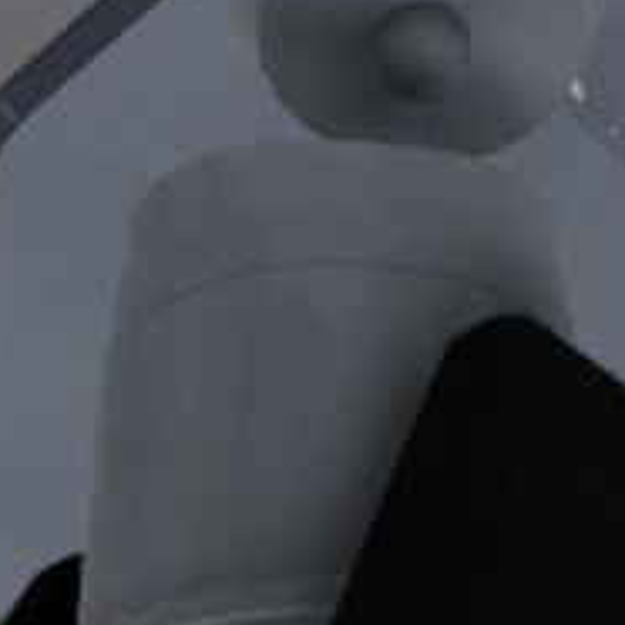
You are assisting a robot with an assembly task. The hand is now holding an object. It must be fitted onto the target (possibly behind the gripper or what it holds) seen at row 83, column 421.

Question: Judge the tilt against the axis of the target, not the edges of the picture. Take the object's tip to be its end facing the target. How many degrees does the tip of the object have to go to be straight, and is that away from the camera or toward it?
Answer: 7°, away from the camera

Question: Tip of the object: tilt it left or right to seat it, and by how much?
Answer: Right by 2°

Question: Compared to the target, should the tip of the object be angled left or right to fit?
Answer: Right.

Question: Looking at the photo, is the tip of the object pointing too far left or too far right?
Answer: It's pointing too far left.

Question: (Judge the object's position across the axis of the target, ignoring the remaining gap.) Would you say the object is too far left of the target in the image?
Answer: Yes
